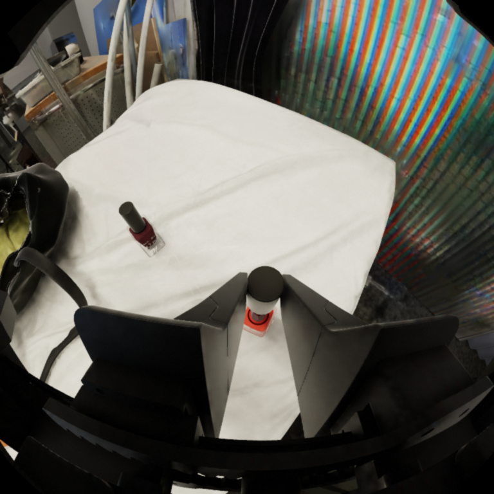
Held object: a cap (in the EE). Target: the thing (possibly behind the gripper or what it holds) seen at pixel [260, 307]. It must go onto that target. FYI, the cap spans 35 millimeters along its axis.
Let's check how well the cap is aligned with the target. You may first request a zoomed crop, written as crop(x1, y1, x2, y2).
crop(230, 250, 330, 350)
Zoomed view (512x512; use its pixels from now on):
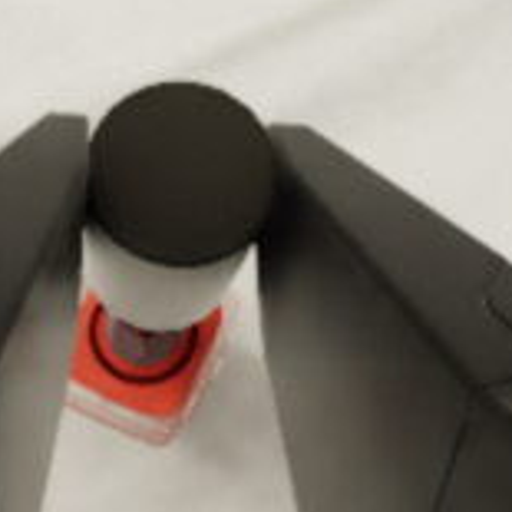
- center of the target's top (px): (153, 294)
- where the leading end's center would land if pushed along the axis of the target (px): (147, 309)
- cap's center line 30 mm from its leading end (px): (178, 185)
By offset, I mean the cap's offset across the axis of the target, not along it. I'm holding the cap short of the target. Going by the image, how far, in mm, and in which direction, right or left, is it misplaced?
0.9 mm, left
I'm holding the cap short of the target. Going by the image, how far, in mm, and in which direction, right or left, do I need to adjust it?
0.9 mm, right
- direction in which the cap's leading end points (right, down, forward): [0.01, 0.45, 0.89]
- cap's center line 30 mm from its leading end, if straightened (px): (180, 182)
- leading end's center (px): (160, 259)
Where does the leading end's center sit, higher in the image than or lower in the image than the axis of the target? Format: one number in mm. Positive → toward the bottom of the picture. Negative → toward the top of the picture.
+2.2
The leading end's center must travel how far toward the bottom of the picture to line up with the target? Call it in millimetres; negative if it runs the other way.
-2.2
